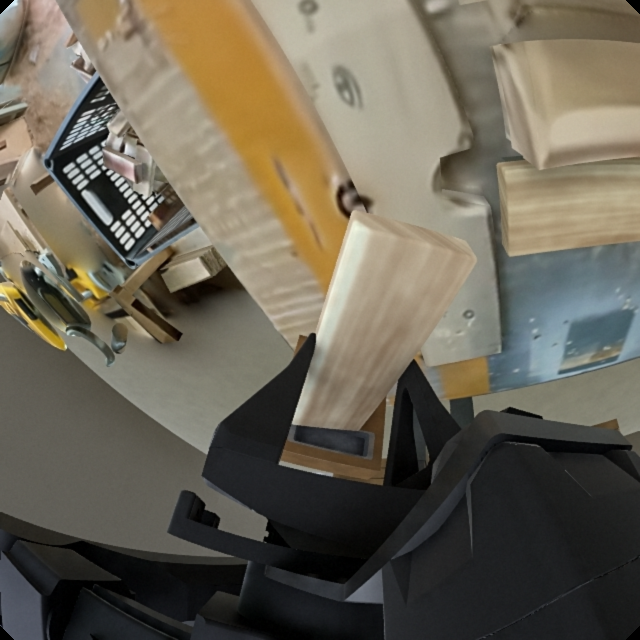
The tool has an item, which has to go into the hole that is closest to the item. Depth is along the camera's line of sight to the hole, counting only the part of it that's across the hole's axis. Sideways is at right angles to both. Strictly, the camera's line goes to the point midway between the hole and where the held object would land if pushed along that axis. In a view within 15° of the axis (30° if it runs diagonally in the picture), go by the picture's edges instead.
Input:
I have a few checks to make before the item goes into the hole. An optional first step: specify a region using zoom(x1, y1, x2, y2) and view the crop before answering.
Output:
zoom(200, 250, 480, 530)
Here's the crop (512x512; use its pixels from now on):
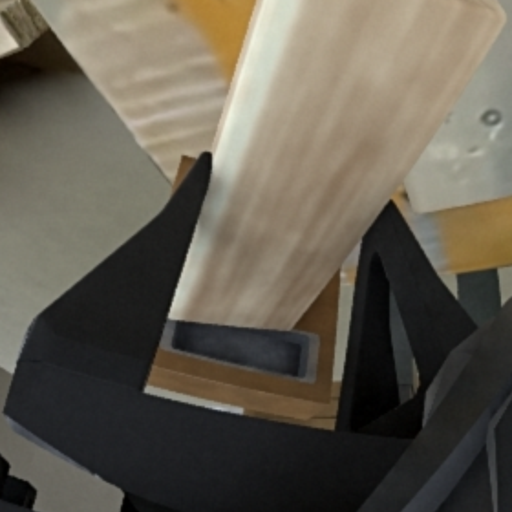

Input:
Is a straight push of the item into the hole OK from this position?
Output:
No. Roll the item 9° clockwise, as seen from its tail end. Shift the item 11 mm right and 8 mm toward the camera. Then push it straight in.

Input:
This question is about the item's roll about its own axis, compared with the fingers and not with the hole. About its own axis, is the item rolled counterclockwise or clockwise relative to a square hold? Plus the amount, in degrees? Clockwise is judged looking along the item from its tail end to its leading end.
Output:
Counterclockwise, 8°
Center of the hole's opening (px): [242, 342]
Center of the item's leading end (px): [229, 310]
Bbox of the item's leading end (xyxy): [166, 286, 290, 332]
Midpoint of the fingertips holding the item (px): [294, 189]
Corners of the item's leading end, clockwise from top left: [168, 286], [288, 300], [290, 332], [166, 319]
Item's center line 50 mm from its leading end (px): [265, 243]
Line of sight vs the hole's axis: 24°
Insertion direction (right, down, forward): [-0.21, 0.65, 0.73]
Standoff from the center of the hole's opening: 1 mm
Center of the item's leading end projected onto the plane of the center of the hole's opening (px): [228, 311]
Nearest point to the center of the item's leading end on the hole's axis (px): [243, 341]
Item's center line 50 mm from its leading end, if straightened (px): [266, 248]
